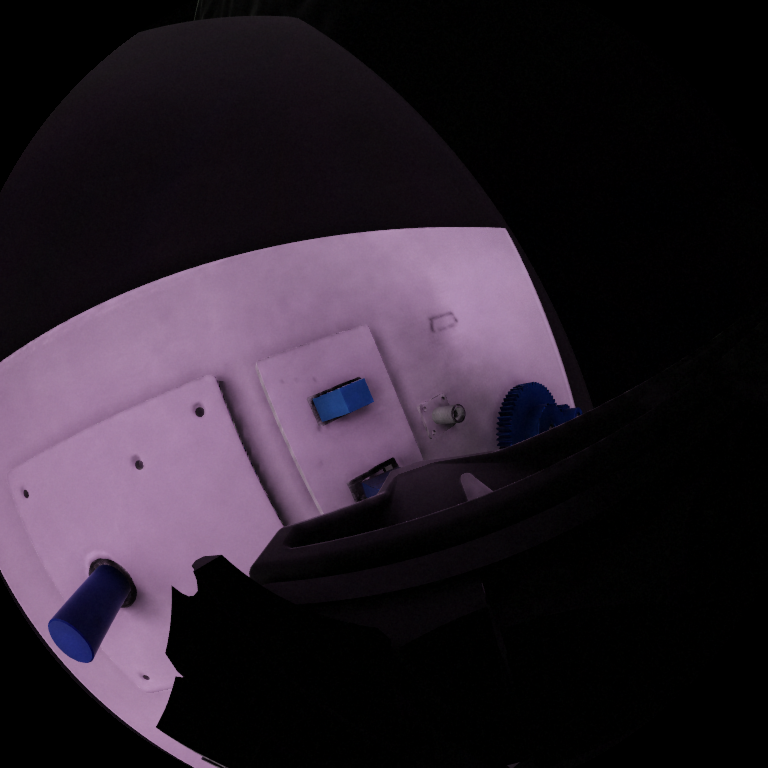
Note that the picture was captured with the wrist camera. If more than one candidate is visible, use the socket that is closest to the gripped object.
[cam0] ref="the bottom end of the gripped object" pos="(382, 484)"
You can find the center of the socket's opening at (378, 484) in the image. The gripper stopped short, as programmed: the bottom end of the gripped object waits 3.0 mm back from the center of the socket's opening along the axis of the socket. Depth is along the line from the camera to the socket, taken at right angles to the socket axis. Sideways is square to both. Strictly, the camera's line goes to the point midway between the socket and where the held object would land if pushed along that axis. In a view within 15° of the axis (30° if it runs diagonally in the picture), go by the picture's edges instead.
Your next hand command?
Swing the gripped object's back end 2° to the near side, pivoting on its leading end. Move the gripped object 0.5 mm toward the bottom of the picture. Then guide it straight in.
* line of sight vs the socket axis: 28°
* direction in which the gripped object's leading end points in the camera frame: [-0.49, 0.14, 0.86]
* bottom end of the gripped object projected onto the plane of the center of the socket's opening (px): (378, 483)
